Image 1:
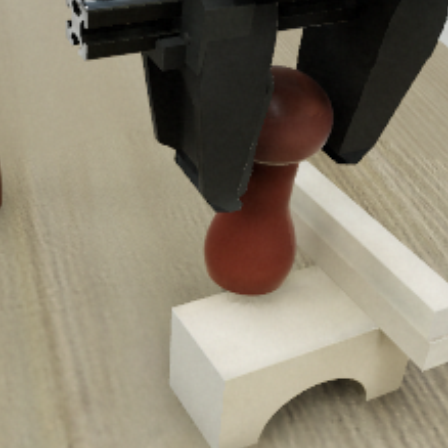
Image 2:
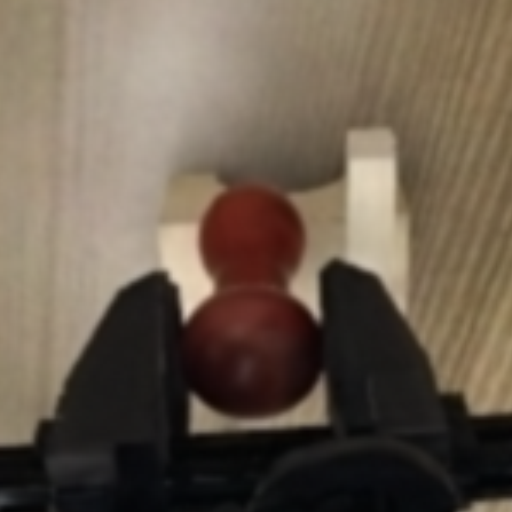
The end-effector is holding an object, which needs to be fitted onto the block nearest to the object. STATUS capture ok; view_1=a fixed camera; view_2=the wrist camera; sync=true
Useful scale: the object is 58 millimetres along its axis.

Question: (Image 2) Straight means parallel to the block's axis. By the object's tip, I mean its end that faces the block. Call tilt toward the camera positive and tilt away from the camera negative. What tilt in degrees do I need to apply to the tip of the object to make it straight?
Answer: -4°

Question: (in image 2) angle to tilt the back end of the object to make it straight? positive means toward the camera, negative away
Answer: +4°

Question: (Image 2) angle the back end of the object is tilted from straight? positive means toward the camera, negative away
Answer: -4°

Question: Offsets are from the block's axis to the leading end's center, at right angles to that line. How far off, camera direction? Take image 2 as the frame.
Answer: 16.0 mm too close to the camera.
